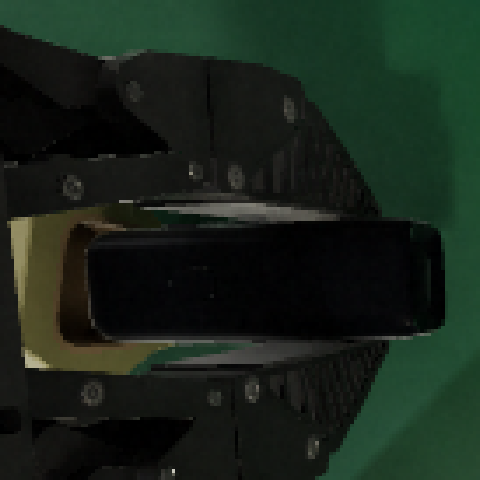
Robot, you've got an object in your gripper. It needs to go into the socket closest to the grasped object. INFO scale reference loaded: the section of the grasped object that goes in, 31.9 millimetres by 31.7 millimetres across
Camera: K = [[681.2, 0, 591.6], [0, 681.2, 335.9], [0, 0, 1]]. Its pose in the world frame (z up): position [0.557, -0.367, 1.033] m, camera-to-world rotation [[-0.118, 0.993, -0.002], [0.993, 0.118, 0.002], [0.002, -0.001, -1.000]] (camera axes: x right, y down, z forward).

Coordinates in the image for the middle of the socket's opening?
[108, 285]
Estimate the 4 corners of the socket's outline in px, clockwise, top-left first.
[69, 214], [154, 234], [141, 344], [53, 346]
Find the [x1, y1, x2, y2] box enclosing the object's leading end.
[77, 236, 166, 338]
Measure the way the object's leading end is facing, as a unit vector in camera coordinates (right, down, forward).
[-0.98, 0.01, 0.18]
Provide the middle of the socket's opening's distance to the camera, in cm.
24.7 cm
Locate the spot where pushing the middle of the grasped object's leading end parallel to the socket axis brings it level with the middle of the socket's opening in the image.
[109, 284]
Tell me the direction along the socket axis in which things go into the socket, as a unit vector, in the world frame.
[0.00, -1.00, 0.00]
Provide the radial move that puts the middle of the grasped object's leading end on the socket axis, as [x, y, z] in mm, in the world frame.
[0.2, 0.0, 0.1]
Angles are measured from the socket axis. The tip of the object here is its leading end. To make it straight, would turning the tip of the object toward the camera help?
Yes
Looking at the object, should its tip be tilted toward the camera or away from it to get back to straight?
toward
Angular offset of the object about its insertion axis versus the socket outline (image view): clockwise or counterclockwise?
counterclockwise
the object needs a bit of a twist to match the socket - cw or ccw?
cw
